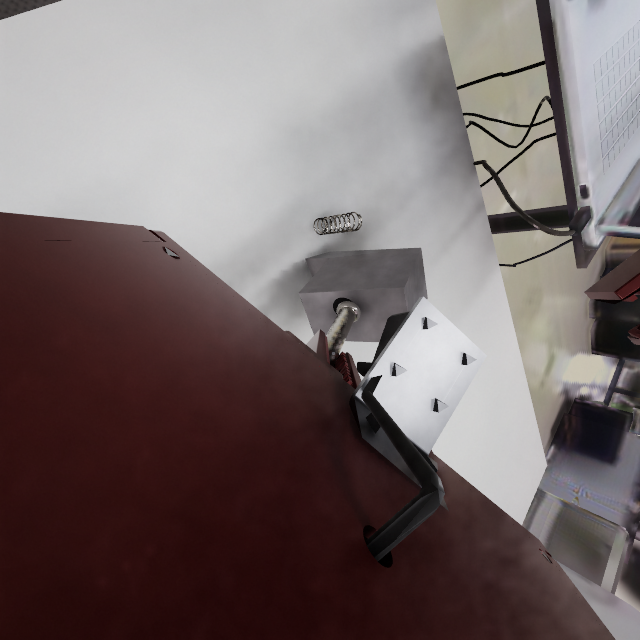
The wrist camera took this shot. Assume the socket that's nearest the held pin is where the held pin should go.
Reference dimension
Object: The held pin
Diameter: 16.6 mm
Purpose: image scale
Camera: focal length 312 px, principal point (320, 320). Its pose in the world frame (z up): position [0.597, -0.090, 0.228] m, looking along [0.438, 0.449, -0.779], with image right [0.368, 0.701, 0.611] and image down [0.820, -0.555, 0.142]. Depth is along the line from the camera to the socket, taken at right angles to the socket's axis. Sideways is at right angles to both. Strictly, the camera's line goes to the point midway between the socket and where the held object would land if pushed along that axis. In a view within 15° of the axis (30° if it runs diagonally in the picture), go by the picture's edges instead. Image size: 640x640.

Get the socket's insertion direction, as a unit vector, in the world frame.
[0.00, 0.92, -0.40]
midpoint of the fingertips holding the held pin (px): (323, 356)
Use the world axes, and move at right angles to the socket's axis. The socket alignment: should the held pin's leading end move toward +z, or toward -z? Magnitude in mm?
4 mm -z
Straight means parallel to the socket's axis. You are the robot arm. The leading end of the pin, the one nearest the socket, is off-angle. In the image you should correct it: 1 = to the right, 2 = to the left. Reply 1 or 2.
1
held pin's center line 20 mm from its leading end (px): (340, 328)
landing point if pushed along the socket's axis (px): (350, 308)
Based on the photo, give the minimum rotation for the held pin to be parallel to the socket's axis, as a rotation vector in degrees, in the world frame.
[2, -1, -2]
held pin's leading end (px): (349, 310)
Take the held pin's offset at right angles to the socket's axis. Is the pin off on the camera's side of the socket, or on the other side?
the camera's side
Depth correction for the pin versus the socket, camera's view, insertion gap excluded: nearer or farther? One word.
farther
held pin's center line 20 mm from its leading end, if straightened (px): (338, 327)
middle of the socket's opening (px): (344, 308)
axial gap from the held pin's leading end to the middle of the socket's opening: 3 mm
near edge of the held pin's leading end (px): (354, 302)
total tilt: 4°
